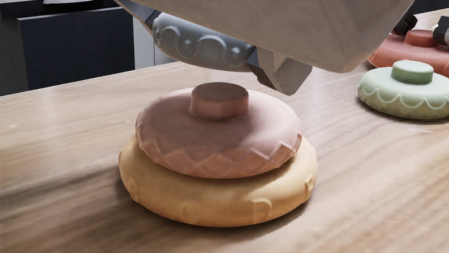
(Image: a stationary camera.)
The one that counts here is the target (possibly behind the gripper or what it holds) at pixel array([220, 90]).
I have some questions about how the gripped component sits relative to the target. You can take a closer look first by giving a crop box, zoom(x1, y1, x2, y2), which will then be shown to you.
zoom(120, 0, 320, 200)
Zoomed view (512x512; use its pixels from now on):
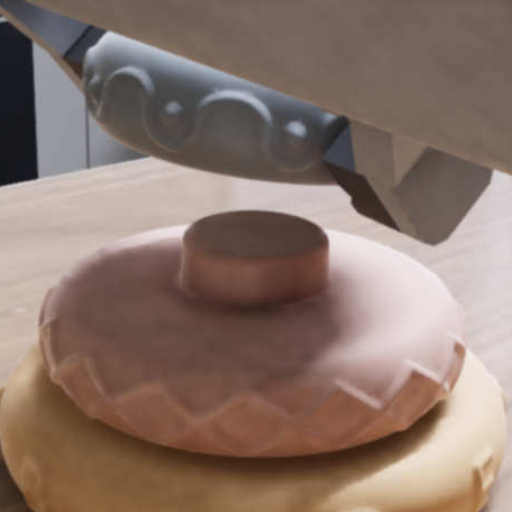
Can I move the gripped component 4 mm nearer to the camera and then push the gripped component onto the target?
Not yet. Tilt the gripped component's back end 6 degrees to the left and 4 degrees nearer to the camera, pivoting on its leading end. Then make that move, and slide it straight on.
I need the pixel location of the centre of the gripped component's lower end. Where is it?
(255, 146)
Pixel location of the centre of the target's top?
(256, 231)
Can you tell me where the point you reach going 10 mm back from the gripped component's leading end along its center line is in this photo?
(263, 88)
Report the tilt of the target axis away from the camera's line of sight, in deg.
70
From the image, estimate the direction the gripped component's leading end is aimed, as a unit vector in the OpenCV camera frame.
[-0.14, 0.93, 0.34]
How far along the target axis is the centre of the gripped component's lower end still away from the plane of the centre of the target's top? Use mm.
14 mm
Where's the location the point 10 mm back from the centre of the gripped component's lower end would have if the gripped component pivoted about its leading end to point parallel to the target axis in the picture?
(257, 89)
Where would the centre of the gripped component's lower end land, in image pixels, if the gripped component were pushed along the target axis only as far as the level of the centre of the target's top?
(253, 224)
